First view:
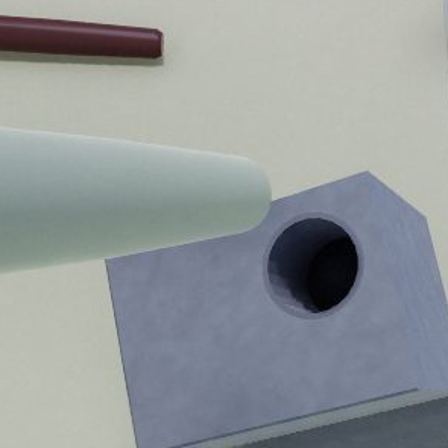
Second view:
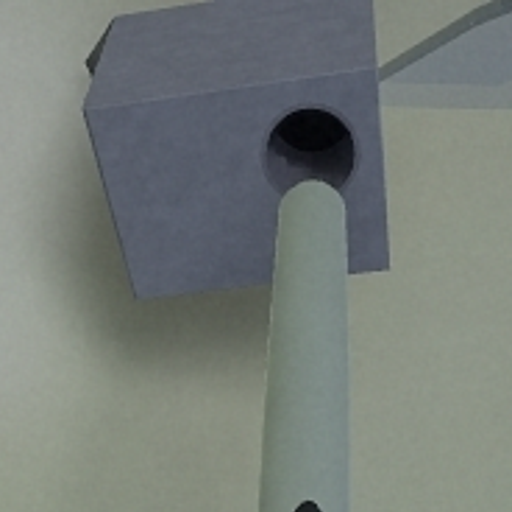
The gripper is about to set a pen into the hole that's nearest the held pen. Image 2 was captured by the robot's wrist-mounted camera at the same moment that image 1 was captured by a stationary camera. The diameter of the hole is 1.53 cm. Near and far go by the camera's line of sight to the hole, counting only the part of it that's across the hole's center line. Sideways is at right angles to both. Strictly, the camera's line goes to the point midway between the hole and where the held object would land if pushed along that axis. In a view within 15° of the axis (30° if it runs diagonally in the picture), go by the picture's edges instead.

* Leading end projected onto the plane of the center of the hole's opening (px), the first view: (314, 230)
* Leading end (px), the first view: (241, 194)
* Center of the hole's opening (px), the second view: (310, 155)
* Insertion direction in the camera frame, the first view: [0.34, 0.13, 0.93]
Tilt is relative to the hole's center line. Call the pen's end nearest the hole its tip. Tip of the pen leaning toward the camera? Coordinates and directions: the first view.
No
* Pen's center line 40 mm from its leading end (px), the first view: (66, 198)
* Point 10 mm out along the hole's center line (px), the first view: (288, 256)
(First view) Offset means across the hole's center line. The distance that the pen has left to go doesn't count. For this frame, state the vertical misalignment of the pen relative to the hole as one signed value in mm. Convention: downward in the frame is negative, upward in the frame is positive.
+5.3 mm
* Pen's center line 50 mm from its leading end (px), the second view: (304, 469)
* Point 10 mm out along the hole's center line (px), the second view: (308, 183)
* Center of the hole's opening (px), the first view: (312, 265)
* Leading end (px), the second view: (312, 201)
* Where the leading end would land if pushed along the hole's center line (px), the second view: (315, 121)
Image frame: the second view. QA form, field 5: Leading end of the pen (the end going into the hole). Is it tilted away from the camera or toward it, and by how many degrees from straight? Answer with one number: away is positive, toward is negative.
-13°
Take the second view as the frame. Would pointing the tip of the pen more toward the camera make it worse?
Yes
